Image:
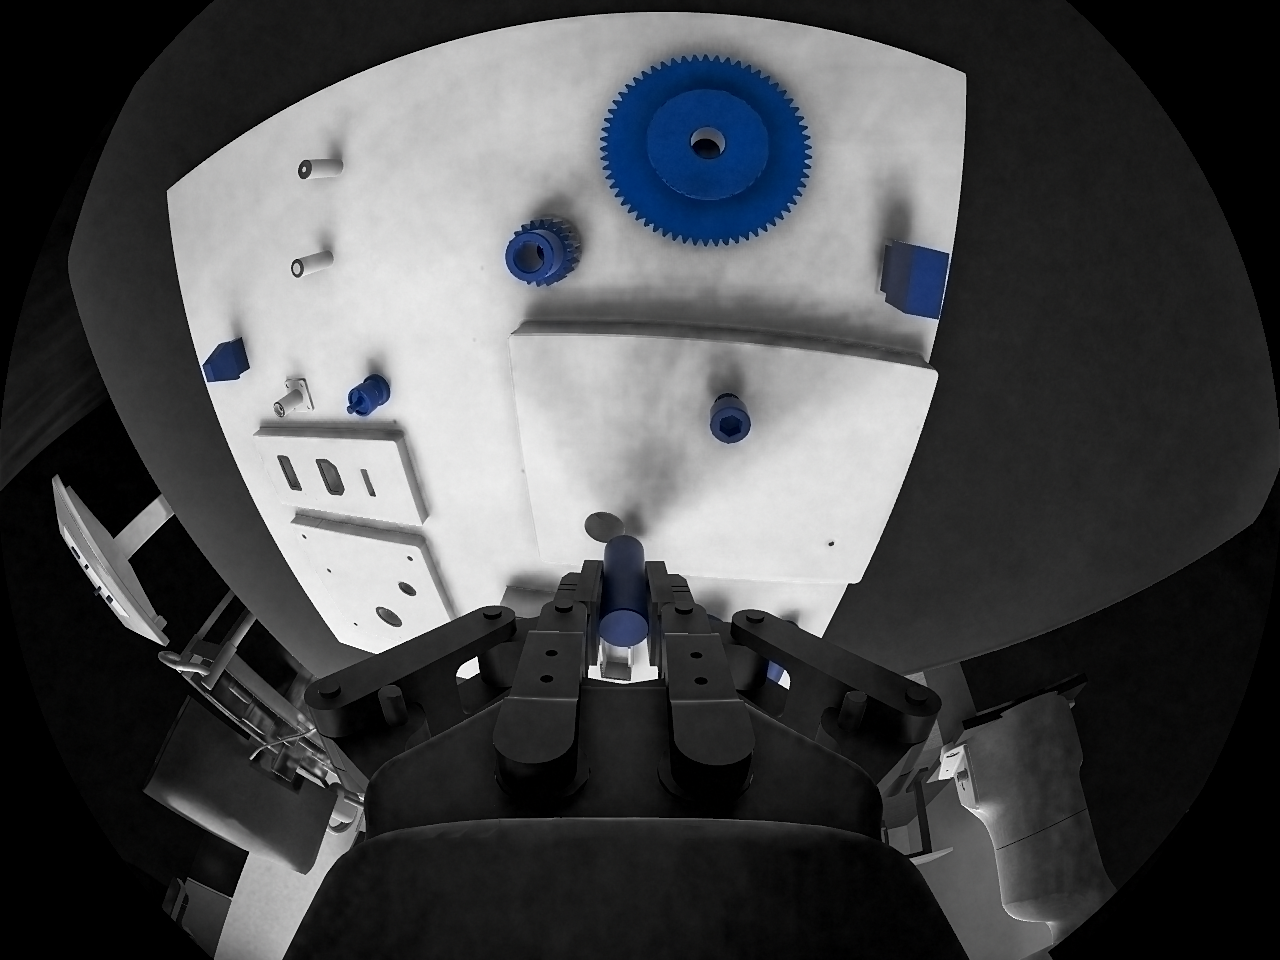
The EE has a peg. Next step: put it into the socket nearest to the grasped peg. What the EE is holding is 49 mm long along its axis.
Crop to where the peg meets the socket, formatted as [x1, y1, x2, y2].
[510, 480, 720, 690]
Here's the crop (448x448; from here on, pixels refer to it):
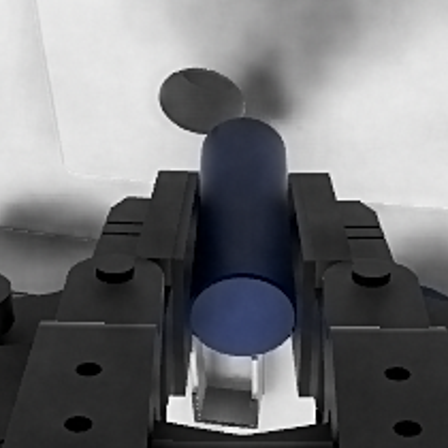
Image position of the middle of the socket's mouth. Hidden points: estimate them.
(201, 102)
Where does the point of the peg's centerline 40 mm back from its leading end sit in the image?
(242, 281)
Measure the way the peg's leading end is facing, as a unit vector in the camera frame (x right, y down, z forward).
[-0.03, -0.35, 0.94]
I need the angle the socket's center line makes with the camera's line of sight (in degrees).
42°
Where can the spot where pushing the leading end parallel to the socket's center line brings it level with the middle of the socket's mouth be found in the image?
(248, 127)
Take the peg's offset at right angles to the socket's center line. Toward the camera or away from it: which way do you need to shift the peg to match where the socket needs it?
Toward
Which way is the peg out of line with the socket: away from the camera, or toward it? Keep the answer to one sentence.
It is out of line away from the camera.
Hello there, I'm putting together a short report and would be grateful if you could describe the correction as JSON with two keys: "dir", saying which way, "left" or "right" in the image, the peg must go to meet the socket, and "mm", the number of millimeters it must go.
{"dir": "left", "mm": 10.1}
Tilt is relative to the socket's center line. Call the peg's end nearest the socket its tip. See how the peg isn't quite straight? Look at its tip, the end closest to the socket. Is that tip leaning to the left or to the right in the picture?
Left
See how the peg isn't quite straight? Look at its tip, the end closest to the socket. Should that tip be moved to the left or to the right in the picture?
Right
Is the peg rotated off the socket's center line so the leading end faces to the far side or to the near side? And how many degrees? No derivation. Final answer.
Far side, 16°
